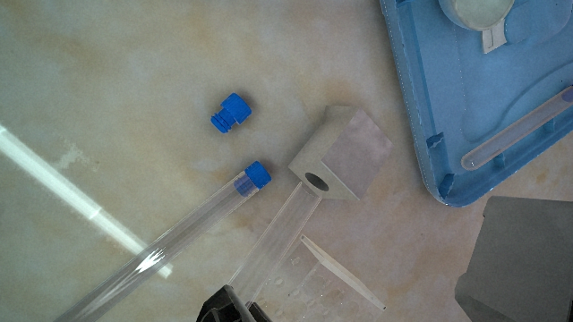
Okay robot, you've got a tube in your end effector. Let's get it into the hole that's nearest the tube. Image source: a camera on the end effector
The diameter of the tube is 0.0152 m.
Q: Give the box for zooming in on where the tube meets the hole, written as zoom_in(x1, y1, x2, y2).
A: zoom_in(250, 160, 390, 300)
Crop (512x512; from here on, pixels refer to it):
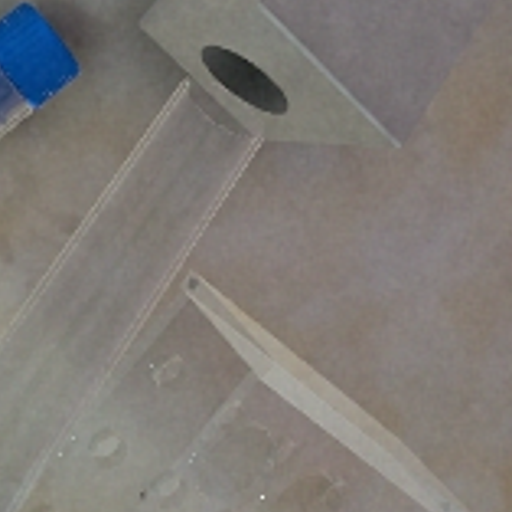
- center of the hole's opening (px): (243, 80)
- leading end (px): (223, 109)
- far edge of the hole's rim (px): (233, 94)
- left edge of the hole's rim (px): (201, 49)
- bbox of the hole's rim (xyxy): [200, 45, 288, 114]
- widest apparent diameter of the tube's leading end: 100 px
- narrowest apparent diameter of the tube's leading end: 35 px
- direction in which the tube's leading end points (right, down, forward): [0.57, -0.73, 0.39]
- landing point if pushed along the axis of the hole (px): (251, 70)
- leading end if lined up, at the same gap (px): (216, 118)
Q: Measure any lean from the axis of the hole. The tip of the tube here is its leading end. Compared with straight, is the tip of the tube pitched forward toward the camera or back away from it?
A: The tip is pitched back away from the camera.
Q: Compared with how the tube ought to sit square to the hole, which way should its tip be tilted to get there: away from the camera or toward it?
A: Toward it
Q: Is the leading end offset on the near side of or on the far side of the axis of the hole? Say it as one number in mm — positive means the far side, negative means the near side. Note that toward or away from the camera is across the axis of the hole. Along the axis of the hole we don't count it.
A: -5.8
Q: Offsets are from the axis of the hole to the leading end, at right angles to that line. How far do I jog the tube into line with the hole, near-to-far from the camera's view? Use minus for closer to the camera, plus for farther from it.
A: +5.8 mm
